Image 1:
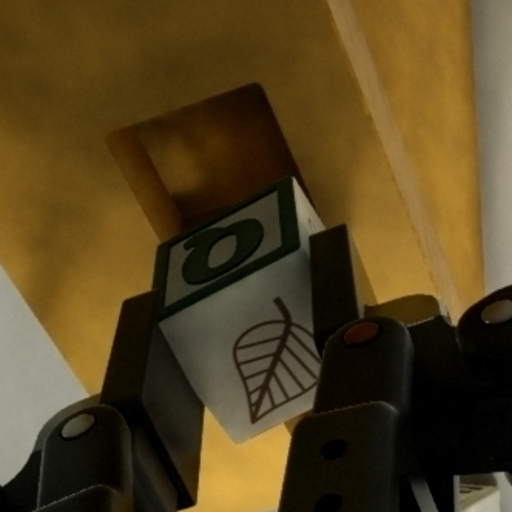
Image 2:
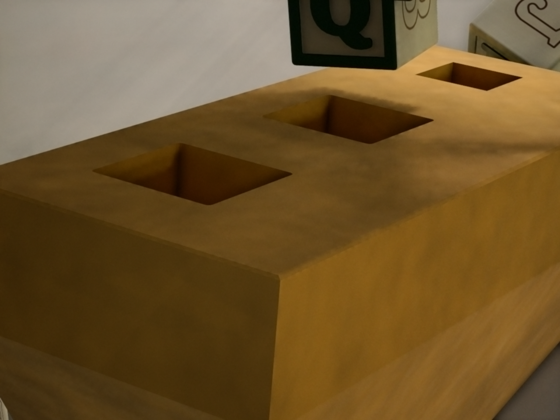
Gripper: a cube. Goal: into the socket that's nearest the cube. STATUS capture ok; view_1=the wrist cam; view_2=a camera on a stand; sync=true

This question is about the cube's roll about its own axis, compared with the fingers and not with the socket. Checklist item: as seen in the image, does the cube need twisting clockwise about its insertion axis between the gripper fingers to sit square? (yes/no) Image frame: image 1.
Yes
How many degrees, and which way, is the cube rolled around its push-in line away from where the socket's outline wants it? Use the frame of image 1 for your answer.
8.0° counterclockwise.
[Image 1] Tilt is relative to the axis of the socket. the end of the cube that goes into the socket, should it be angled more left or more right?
right
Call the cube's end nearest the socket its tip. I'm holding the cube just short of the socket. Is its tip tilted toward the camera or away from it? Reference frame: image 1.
Away from the camera.
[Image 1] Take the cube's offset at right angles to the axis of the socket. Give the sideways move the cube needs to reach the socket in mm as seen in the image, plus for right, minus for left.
-11.6 mm
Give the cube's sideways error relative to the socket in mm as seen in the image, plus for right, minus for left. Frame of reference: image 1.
+11.6 mm
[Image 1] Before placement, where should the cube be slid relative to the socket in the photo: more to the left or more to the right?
It should be slid more to the left.
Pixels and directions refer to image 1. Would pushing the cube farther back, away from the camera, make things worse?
Yes
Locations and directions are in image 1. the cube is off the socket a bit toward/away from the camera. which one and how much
away, 10.4 mm
